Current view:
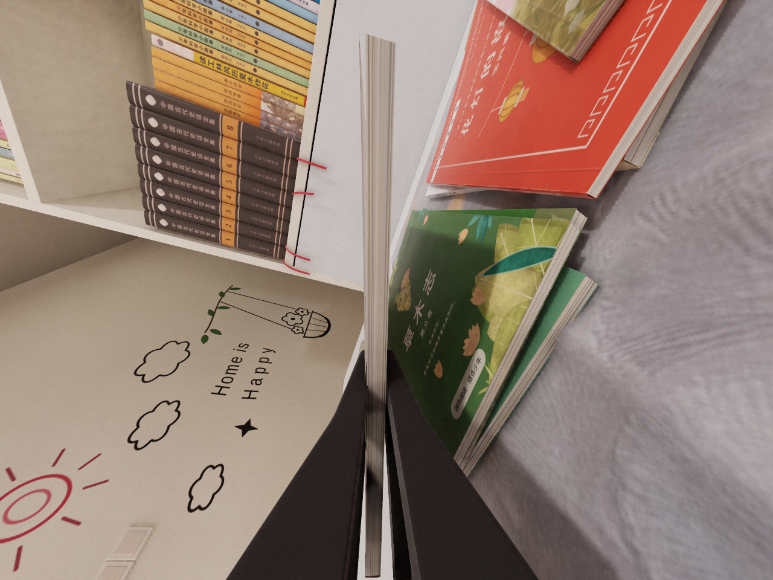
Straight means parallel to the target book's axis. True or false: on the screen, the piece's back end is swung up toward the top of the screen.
False
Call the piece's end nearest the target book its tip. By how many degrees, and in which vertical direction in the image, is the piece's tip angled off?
13° up
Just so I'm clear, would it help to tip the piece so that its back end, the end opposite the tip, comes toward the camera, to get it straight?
Yes
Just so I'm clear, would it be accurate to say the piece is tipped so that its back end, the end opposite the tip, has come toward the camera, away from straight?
No
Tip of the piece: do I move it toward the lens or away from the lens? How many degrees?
Away from the lens, 9°
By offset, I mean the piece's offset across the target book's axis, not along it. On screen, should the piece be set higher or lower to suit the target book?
lower
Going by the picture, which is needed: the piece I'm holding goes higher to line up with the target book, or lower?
lower
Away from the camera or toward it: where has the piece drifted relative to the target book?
Toward it
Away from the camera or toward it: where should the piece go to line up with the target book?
Away from it
